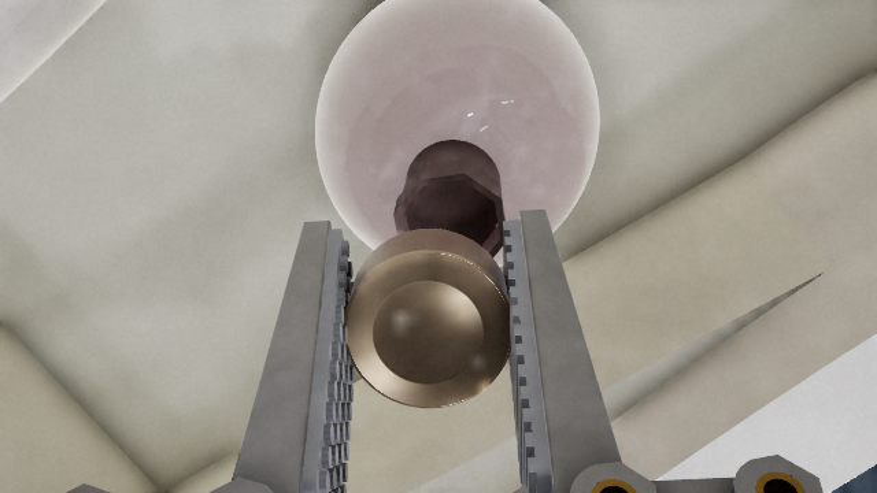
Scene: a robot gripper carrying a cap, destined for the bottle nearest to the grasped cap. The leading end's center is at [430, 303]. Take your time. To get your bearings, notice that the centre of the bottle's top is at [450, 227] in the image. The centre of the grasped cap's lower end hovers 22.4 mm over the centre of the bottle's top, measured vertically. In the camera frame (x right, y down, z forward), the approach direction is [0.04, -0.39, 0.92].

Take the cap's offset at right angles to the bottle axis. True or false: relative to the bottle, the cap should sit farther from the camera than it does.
False
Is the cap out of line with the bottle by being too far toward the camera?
No
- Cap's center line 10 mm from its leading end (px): [429, 323]
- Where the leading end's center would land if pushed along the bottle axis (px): [434, 255]
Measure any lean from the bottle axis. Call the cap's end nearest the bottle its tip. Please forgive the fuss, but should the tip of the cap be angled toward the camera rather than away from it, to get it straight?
Yes
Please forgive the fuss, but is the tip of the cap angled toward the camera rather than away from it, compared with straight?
No
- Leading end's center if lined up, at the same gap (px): [447, 272]
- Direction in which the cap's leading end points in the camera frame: [0.01, -0.29, 0.96]
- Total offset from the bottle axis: 7 mm
